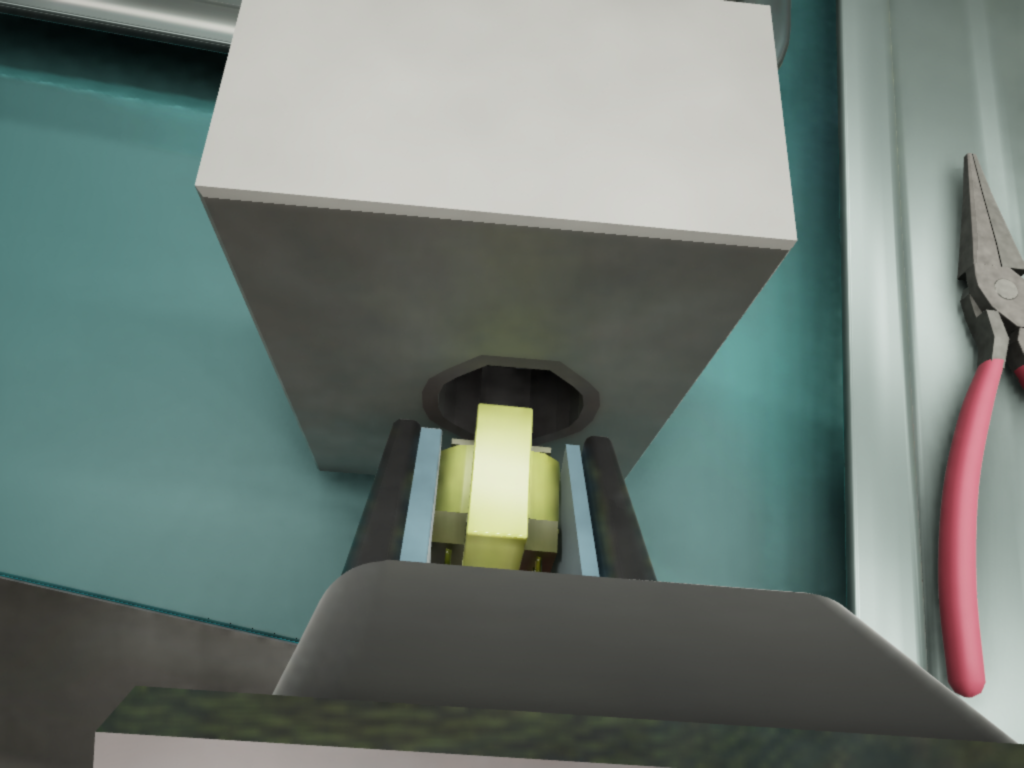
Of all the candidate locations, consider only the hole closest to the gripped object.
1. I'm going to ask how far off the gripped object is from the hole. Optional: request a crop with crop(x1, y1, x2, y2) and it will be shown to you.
crop(280, 230, 660, 610)
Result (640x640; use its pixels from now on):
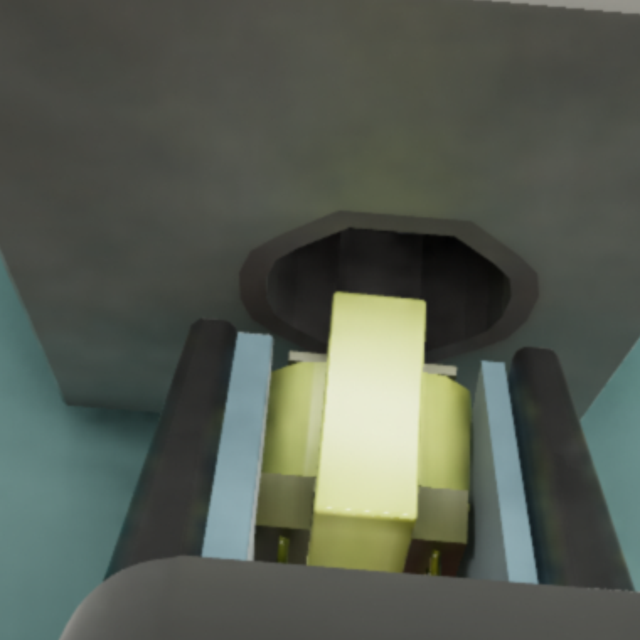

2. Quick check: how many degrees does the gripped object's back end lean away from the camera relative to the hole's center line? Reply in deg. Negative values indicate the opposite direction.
-11

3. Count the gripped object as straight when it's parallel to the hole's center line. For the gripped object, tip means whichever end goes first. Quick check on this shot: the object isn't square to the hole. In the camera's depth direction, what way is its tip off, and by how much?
Away from the camera, 11°

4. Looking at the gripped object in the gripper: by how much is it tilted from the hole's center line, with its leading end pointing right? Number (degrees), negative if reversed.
1

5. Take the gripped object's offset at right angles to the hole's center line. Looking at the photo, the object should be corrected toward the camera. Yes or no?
Yes

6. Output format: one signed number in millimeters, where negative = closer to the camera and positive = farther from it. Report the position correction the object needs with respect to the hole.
-2.5

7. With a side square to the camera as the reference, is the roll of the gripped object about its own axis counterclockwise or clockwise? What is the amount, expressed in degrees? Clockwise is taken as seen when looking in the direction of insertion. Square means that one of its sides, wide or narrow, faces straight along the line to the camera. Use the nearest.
3° clockwise
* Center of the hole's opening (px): x=387, y=297
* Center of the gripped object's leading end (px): x=368, y=367
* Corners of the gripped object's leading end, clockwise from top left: x=333, y=288, x=426, y=297, x=397, y=433, x=318, y=426
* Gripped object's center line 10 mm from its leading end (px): x=361, y=464
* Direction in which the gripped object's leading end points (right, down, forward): [0.05, -0.82, 0.57]

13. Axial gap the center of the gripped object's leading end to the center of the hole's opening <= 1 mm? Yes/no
No
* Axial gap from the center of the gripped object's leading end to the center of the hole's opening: 6.1 mm
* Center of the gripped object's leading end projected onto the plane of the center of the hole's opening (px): x=371, y=306
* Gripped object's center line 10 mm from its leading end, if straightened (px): x=362, y=472
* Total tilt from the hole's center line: 11°
